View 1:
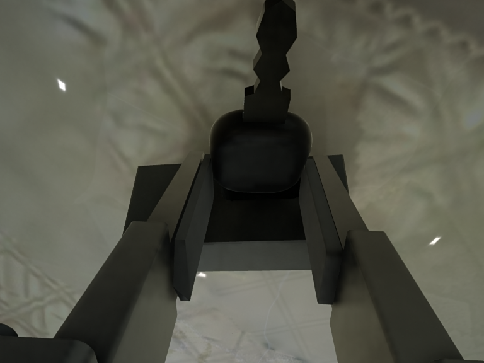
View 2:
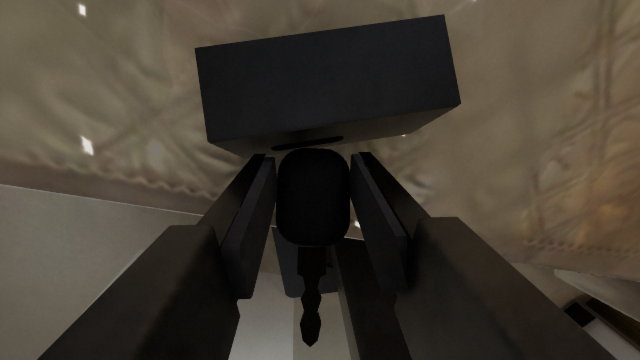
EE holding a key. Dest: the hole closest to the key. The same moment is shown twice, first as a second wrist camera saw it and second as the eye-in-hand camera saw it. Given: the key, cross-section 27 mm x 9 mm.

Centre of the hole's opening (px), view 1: [262, 186]
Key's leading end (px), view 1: [254, 183]
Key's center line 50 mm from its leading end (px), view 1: [270, 76]
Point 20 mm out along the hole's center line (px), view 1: [255, 151]
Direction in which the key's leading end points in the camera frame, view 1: [-0.04, 0.44, 0.90]
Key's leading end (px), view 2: [314, 149]
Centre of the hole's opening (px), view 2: [307, 143]
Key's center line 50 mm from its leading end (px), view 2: [310, 288]
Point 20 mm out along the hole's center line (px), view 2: [315, 195]
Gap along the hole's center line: 2.5 mm
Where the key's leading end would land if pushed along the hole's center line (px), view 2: [313, 142]
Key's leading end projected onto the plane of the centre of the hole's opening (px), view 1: [255, 187]
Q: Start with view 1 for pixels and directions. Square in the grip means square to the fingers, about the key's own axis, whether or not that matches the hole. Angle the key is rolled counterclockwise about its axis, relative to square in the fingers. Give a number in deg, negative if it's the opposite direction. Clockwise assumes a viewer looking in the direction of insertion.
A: 1
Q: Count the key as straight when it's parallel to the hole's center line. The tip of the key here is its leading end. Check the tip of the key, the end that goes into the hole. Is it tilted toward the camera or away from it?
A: Away from it
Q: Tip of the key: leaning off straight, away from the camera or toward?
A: Away
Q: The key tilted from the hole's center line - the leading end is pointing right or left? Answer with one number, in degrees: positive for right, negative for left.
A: -9
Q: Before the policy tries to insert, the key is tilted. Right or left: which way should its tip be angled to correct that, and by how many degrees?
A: Right, 9 degrees
